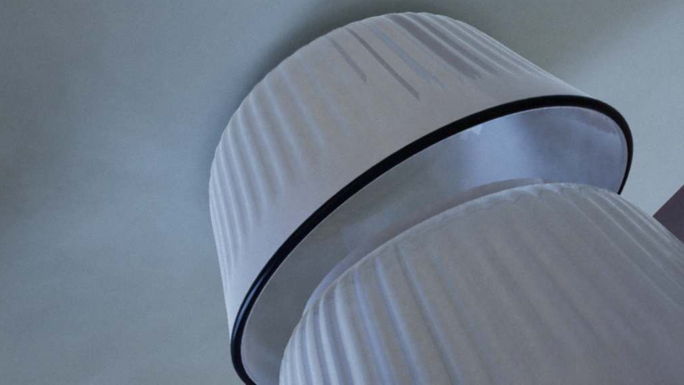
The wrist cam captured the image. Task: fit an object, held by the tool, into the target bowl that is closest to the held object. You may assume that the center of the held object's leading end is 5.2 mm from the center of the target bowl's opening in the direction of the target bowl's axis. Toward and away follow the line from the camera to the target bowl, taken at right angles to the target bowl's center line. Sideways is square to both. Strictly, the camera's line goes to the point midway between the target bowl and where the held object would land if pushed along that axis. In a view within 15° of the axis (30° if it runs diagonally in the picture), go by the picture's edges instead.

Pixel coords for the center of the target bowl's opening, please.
[443, 271]
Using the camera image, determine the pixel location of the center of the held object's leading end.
[442, 274]
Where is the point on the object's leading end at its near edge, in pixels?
[402, 216]
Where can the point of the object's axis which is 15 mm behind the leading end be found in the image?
[471, 329]
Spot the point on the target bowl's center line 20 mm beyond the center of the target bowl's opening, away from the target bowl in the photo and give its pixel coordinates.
[487, 336]
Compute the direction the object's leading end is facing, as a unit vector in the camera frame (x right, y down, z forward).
[-0.37, -0.77, 0.52]
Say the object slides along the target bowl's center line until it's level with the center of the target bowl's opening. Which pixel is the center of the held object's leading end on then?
[431, 258]
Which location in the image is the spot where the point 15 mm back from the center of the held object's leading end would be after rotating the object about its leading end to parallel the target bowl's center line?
[476, 326]
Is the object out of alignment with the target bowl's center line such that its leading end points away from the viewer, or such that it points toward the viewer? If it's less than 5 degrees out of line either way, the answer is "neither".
neither
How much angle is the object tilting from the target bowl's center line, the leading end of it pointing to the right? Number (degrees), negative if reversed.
5
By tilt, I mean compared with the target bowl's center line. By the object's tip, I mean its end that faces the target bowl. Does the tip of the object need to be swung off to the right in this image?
No.
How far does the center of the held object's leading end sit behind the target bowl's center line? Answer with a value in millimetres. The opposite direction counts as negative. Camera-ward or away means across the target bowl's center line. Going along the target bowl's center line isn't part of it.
-10.5
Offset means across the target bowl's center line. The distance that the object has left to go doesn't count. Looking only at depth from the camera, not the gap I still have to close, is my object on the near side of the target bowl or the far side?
It's on the near side.
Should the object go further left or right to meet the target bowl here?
right
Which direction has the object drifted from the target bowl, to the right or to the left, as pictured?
It has drifted to the left.
